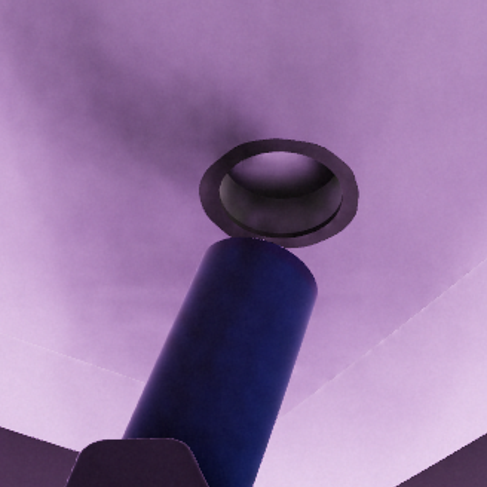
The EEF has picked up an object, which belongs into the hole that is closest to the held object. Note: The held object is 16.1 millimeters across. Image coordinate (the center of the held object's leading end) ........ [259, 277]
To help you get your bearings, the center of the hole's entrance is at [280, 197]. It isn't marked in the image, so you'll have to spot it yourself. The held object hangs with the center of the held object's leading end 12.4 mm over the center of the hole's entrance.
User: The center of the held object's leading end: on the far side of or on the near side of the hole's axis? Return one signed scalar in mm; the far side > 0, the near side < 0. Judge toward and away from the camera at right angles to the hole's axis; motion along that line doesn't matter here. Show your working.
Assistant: Leading end at [259, 277], hole at [280, 197]
Gap along the axis ≈ 12.4 mm
Pushed straight in, it lands at [261, 209]
Its miss has a component of 12.6 px to the far side
Scale that way ≈ 4.96 px/mm
Offset = 12.6 / 4.96 = 2.5 mm
Answer: 2.5

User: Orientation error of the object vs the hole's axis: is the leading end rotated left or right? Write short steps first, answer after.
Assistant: Leading end at [259, 277]
20 mm back along its center line: [212, 399]
If it were straight, that would be at [254, 408]
The difference has a component of 42.5 px left
At about 8.37 px/mm, that's 42.5 / 8.37 = 5.1 mm
Its rear end leans asin(5.1 / 20) = 15° that way, so its leading end points right
Answer: Right

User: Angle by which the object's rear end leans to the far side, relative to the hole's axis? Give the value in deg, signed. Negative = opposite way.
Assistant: -2
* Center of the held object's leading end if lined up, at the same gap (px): [280, 266]
